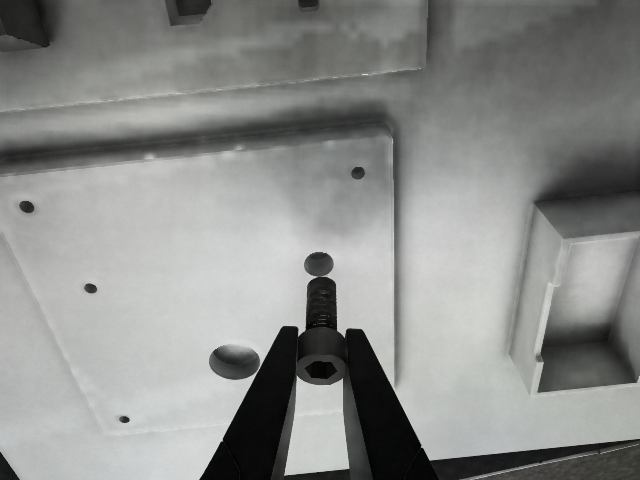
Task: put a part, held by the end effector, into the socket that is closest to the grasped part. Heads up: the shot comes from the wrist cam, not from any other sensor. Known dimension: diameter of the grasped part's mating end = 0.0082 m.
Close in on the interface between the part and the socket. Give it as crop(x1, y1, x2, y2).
crop(240, 200, 410, 370)
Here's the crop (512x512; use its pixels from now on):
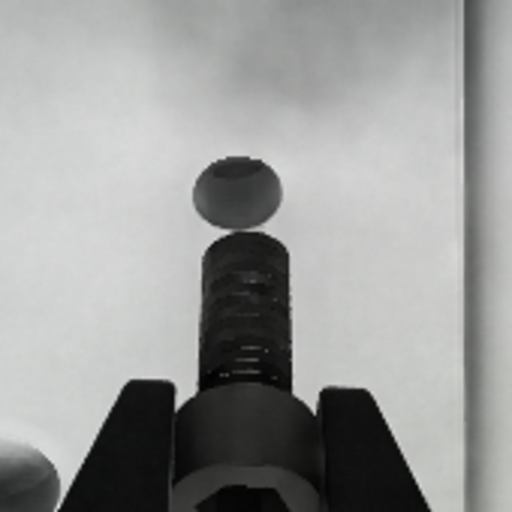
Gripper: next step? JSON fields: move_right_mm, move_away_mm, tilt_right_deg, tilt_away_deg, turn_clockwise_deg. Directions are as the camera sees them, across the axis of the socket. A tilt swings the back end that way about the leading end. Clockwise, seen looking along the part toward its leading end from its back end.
{"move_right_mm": -0.2, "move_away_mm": 1.9, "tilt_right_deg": 4, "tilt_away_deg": -6, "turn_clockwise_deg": 0}
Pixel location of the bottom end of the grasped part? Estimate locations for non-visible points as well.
[245, 259]
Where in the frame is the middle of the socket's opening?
[237, 194]
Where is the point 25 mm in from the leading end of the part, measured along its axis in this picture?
[244, 477]
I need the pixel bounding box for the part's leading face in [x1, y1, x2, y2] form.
[202, 227, 289, 289]
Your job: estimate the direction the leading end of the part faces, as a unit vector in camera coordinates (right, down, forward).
[0.01, -0.64, 0.77]
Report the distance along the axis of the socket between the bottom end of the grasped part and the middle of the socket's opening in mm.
12.9 mm
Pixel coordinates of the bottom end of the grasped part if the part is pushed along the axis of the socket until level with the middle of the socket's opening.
[238, 178]
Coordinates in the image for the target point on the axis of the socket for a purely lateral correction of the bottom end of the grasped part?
[245, 275]
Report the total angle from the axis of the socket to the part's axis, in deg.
7°
